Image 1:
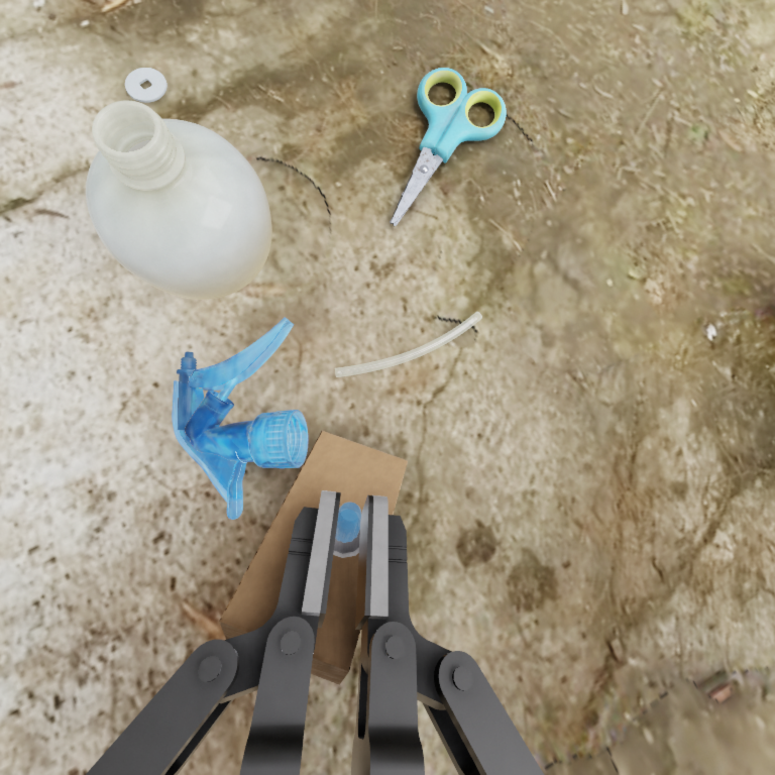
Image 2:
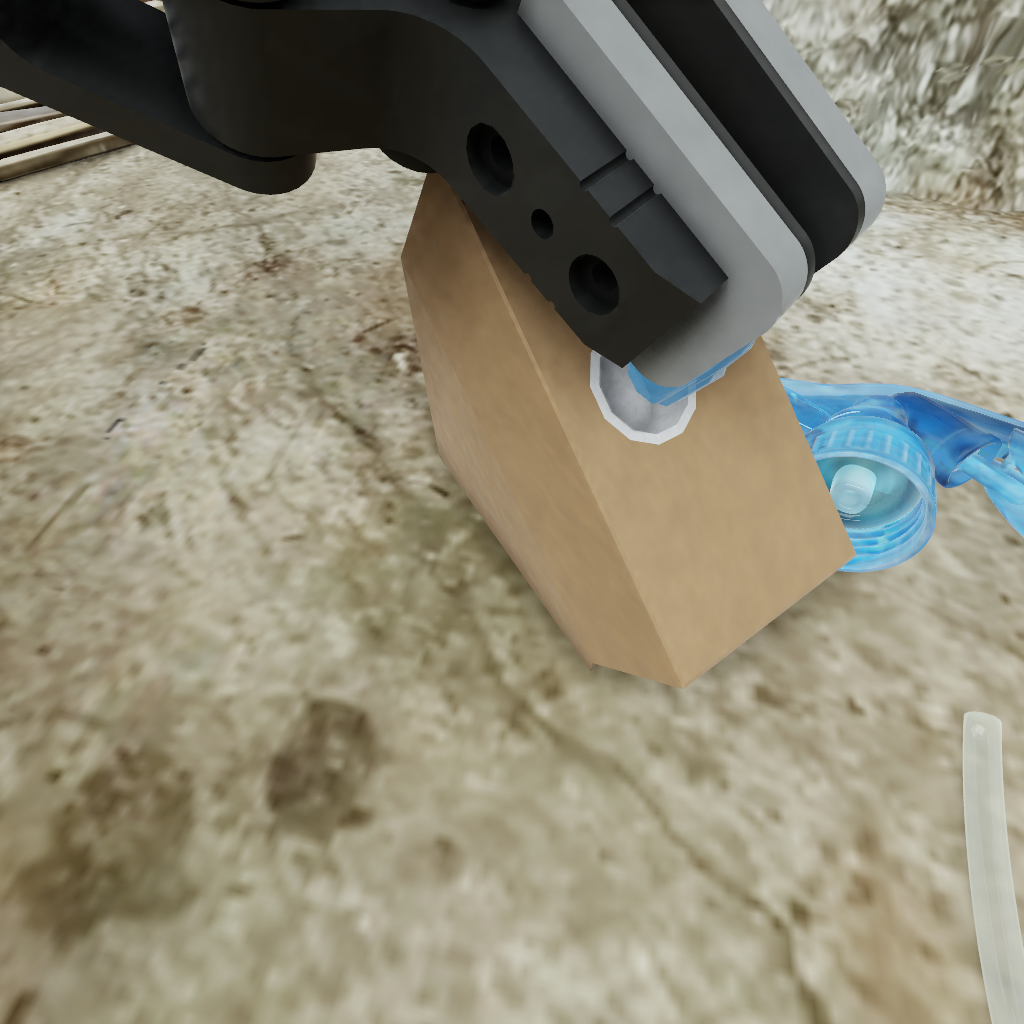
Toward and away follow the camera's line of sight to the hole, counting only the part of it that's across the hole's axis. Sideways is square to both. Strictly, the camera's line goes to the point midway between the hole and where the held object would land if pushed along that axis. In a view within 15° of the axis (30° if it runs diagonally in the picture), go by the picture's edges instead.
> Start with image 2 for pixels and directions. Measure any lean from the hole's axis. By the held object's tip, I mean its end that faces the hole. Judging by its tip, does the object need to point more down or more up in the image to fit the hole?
up
